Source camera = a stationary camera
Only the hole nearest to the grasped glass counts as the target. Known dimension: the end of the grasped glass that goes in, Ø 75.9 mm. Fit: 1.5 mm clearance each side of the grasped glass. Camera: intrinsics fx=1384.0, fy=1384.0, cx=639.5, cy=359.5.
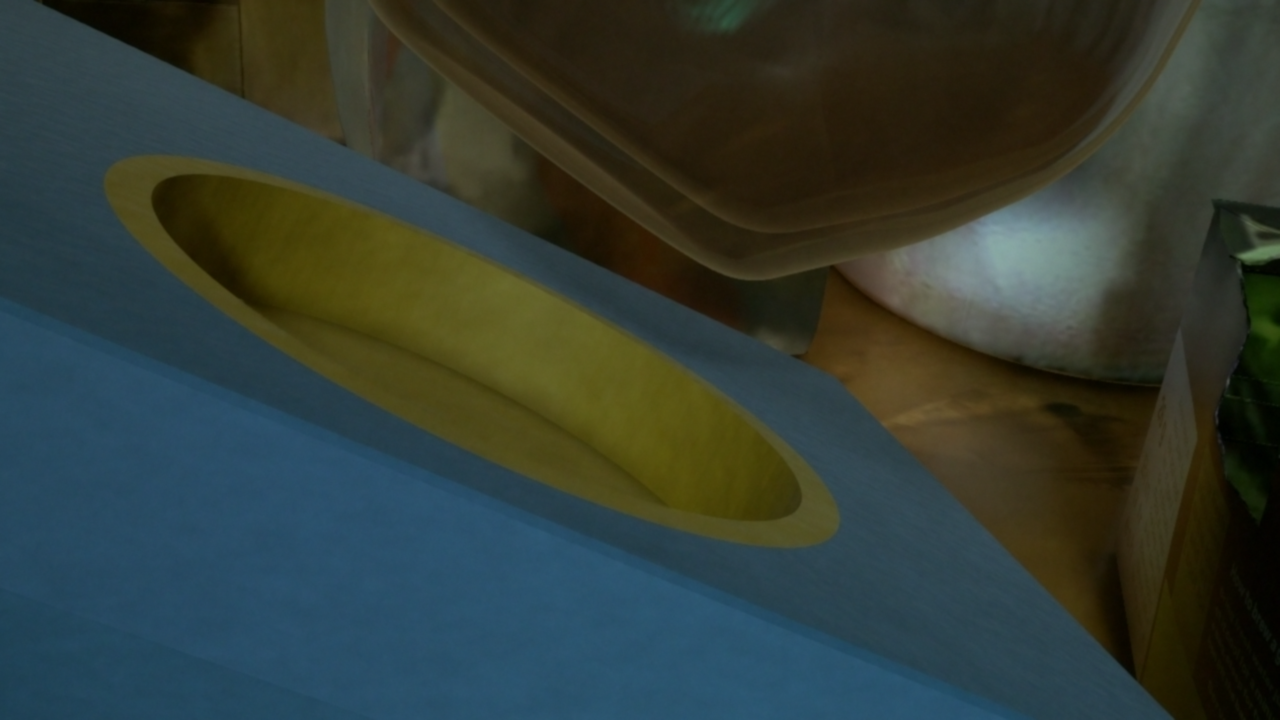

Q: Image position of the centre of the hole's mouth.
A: [493, 334]
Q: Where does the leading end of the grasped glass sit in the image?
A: [555, 147]
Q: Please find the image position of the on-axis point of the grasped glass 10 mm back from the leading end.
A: [609, 72]
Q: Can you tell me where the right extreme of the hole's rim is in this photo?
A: [798, 482]
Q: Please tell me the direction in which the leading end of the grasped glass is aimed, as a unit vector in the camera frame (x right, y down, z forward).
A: [-0.60, 0.79, 0.14]
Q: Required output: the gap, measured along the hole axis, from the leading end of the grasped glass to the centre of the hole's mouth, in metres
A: 0.0222
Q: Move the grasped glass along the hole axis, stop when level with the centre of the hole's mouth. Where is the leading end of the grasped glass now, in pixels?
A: [468, 324]
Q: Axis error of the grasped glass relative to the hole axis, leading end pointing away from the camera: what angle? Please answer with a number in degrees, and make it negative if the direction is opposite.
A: -1
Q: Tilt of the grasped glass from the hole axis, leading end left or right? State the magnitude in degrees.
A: 10° left
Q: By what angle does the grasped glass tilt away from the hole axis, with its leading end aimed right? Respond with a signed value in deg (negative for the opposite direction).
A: -10
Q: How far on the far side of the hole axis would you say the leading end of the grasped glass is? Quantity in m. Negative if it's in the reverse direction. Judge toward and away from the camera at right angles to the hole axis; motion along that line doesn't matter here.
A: -0.0014
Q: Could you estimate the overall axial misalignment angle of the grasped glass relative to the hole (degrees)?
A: 10
